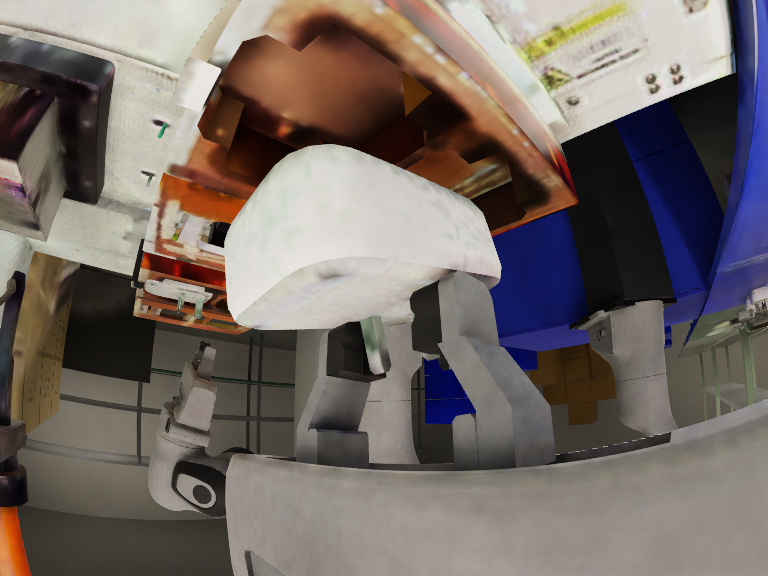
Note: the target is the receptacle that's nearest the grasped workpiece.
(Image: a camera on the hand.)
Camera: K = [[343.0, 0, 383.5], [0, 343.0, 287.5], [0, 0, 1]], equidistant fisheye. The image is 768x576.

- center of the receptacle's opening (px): (309, 129)
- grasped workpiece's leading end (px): (360, 216)
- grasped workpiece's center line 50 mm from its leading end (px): (394, 372)
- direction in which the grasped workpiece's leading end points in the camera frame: [-0.21, -0.94, 0.28]
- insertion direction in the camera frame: [-0.01, -0.95, 0.31]
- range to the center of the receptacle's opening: 14.6 cm
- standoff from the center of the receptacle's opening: 0.045 m
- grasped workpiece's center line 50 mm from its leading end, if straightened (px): (358, 375)
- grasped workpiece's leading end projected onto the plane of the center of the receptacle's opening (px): (363, 119)
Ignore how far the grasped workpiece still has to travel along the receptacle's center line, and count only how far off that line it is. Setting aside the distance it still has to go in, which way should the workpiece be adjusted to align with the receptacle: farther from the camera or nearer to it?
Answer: Farther
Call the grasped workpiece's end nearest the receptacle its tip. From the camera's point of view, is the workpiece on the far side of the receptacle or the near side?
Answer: The near side
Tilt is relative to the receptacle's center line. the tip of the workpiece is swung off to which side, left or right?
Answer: left
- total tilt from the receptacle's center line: 12 deg
